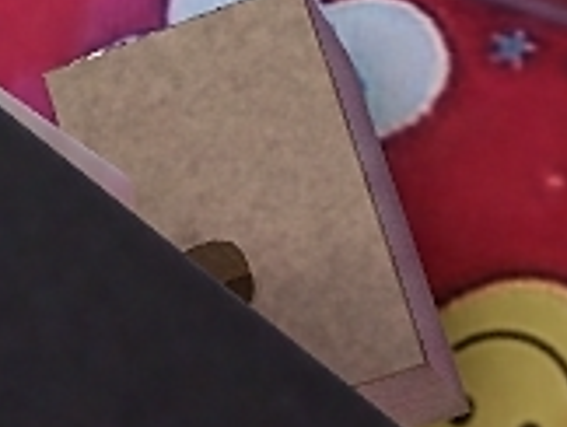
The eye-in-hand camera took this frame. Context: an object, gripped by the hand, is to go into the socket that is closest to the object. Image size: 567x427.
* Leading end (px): (109, 198)
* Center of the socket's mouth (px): (211, 282)
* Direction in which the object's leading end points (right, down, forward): [0.35, 0.21, 0.91]
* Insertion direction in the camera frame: [0.37, 0.28, 0.88]
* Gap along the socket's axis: 24 mm
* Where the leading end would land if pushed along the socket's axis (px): (177, 256)

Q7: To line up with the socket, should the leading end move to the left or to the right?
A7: Right

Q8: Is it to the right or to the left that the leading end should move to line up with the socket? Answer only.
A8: Right

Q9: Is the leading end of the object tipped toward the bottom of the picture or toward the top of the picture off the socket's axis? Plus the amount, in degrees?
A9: Can't tell exactly from this view: somewhere between 13 deg up and 41 deg down. I'd look again from closer, or from another side.

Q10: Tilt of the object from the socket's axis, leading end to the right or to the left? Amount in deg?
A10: Can't tell exactly from this view: probably between 49 deg left and 5 deg right. A closer look or another angle would help.

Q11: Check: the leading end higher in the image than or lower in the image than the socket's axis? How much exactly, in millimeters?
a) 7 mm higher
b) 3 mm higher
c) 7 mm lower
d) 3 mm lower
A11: b

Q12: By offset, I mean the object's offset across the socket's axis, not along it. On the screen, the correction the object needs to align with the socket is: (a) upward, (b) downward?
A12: (b) downward
